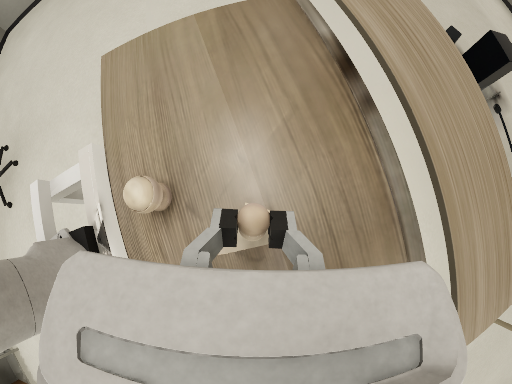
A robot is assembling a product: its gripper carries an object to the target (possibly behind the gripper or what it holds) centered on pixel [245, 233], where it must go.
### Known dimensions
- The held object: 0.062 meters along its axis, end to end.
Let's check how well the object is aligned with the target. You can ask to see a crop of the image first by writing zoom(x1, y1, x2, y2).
zoom(190, 170, 330, 310)
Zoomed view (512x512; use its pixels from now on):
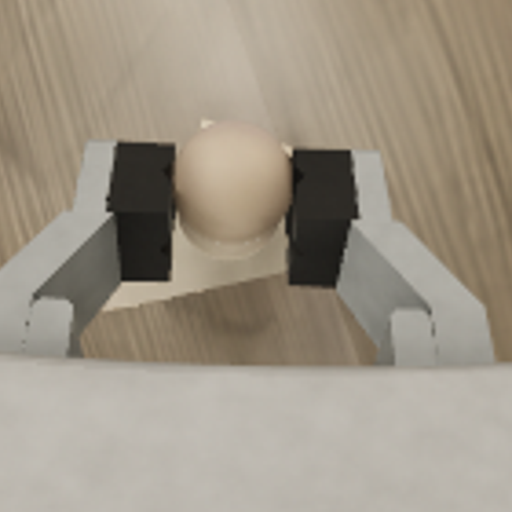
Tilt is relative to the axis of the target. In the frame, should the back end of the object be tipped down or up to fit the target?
down
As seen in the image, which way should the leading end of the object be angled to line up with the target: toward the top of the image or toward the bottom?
top
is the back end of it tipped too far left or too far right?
right
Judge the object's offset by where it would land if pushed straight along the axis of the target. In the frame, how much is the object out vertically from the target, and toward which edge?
7.9 mm, toward the top edge
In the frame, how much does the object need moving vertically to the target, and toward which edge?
7.9 mm, toward the bottom edge
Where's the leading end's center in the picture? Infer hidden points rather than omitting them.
(228, 208)
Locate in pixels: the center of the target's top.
(202, 233)
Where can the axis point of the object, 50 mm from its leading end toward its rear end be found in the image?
(250, 189)
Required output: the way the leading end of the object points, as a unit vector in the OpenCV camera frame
[-0.09, 0.22, 0.97]
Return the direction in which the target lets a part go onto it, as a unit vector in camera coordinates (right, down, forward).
[0.06, 0.08, 0.99]
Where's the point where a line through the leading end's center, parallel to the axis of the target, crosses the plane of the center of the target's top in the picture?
(234, 202)
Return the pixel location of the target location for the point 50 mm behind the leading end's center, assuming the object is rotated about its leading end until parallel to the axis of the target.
(204, 229)
